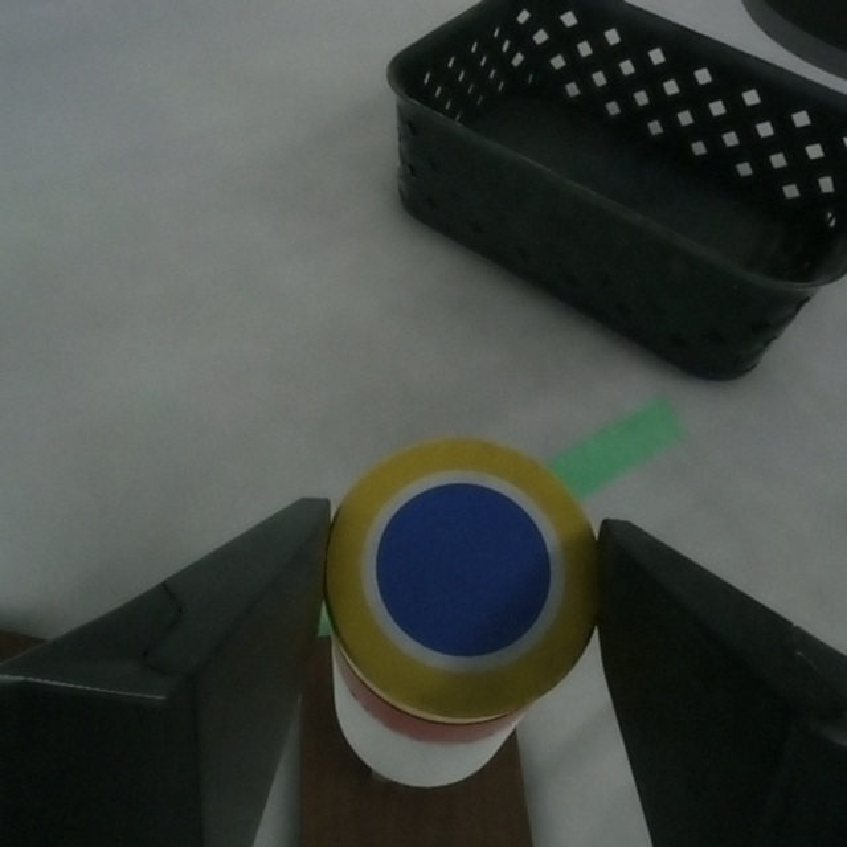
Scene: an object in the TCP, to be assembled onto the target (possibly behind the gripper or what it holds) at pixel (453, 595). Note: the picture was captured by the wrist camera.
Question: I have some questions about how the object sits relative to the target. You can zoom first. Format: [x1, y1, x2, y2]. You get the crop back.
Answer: [290, 397, 740, 847]
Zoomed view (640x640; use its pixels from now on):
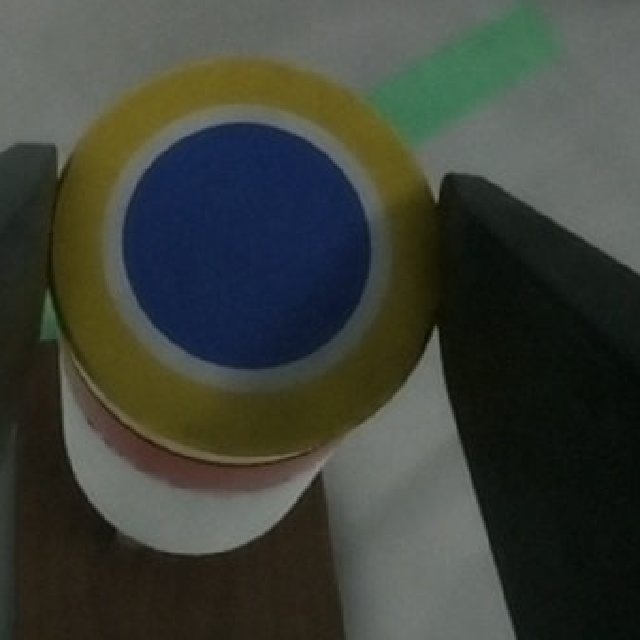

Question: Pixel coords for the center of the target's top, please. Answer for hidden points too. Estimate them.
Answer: (232,281)

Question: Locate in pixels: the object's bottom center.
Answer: (235,268)

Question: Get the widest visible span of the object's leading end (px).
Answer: 369

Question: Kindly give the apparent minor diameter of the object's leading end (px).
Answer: 357

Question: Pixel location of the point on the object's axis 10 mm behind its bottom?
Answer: (244,247)

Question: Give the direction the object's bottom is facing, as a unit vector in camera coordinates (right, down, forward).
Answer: [-0.05, 0.42, 0.91]

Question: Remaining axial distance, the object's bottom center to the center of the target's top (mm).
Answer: 5.0 mm

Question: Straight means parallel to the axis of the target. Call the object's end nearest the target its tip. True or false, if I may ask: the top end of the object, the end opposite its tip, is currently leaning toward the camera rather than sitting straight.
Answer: True

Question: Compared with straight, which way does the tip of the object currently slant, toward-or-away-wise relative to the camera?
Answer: Away from the camera

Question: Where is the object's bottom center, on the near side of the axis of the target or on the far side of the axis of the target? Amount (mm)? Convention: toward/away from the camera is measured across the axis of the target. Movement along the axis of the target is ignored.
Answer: 0.5 mm to the near side

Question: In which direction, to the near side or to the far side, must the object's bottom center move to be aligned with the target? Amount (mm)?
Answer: 0.5 mm to the far side
